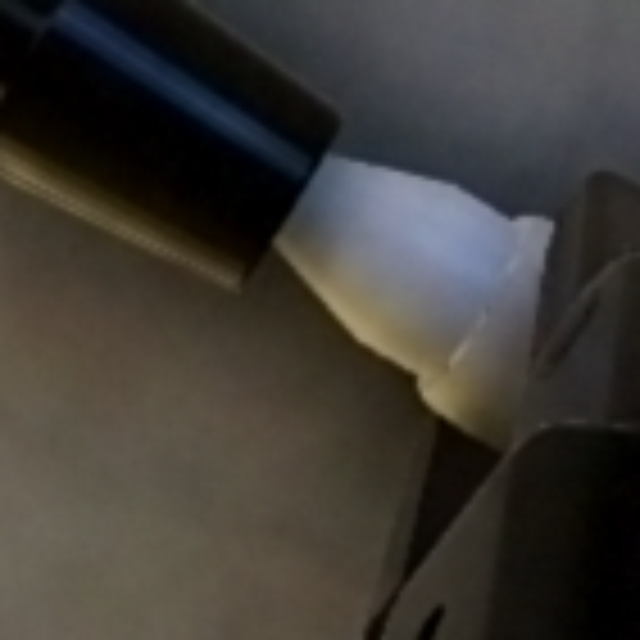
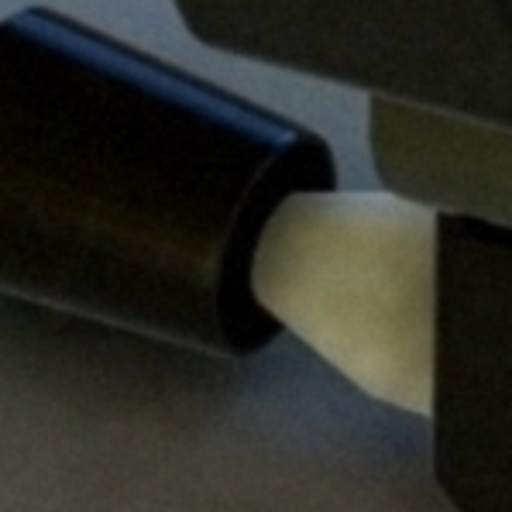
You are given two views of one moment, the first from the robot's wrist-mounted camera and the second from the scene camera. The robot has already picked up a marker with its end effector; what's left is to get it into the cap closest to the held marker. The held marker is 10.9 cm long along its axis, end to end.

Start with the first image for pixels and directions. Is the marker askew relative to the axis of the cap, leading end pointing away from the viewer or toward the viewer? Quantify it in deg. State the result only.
0°
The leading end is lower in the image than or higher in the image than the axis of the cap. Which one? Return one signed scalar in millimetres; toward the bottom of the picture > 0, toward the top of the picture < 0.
-0.7
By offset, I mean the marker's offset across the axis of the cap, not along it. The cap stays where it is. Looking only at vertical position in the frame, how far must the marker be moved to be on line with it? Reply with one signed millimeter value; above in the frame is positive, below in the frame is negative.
-0.7 mm
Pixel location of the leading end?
(298, 197)
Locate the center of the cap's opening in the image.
(290, 203)
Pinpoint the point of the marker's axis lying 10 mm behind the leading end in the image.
(405, 262)
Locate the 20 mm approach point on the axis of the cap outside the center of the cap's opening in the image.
(502, 332)
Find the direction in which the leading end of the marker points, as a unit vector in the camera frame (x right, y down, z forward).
[-0.81, -0.49, -0.33]
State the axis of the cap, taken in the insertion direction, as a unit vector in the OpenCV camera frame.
[-0.80, -0.49, -0.33]
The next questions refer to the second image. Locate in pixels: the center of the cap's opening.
(275, 245)
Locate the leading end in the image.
(282, 248)
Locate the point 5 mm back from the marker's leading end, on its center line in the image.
(346, 271)
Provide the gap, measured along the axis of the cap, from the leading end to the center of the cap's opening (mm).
0.3
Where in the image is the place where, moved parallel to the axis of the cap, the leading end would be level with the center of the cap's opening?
(279, 247)
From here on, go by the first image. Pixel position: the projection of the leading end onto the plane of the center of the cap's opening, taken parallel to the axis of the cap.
(295, 195)
